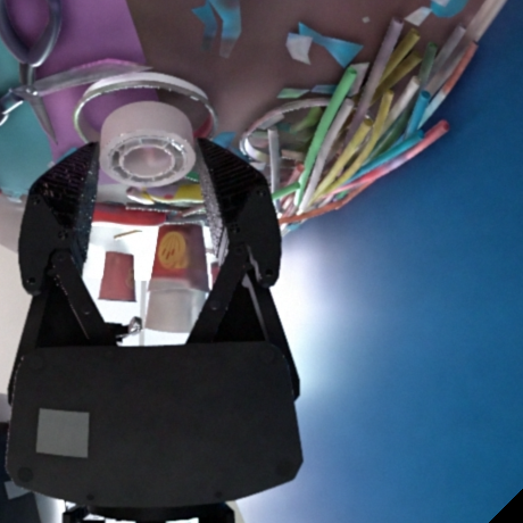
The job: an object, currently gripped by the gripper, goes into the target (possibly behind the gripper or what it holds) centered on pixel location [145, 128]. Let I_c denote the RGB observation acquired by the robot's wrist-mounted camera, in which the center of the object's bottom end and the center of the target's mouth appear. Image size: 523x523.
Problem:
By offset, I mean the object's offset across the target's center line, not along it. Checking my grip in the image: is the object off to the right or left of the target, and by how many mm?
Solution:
Right, 1.1 mm
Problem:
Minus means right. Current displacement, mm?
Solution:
-1.1 mm
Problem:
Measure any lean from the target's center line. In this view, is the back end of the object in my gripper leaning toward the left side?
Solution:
No
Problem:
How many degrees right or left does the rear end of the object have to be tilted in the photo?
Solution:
2.9° left.
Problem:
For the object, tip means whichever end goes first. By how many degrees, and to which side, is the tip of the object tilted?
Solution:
2.9° to the left
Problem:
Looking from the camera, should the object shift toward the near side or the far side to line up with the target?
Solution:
Far side
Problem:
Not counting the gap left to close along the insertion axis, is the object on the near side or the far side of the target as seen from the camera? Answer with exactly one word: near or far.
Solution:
near
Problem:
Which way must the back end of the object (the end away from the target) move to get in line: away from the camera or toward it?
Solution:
Away from the camera
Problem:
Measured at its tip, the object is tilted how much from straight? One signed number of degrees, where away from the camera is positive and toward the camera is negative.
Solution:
+10.8°
